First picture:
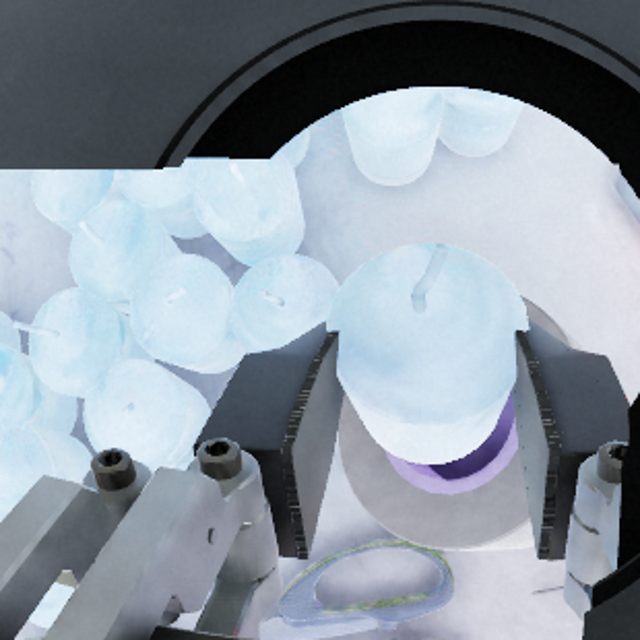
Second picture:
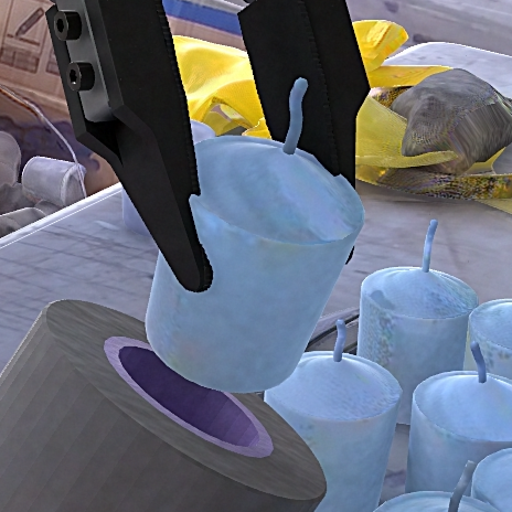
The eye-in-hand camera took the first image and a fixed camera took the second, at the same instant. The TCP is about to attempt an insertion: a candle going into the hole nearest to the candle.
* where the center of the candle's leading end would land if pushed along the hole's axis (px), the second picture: (185, 395)
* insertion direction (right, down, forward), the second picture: [-0.56, 0.81, 0.13]
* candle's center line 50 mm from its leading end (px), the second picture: (286, 146)
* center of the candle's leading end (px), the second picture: (221, 343)
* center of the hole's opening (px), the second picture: (190, 395)
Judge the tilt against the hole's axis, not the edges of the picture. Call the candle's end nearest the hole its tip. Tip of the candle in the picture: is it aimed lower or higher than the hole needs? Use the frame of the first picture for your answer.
lower
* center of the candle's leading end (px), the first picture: (430, 399)
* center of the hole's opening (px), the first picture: (449, 412)
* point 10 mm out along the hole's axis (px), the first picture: (431, 405)
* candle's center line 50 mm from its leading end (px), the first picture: (426, 301)
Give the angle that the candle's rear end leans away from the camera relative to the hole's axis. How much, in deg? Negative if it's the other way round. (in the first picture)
-23
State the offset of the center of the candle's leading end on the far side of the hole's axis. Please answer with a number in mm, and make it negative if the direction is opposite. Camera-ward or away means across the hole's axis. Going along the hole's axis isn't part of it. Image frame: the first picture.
-1.3
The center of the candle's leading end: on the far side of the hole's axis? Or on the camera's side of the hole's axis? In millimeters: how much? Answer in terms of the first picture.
camera's side, 1.3 mm
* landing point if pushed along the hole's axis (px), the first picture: (455, 410)
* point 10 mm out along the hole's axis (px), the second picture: (215, 357)
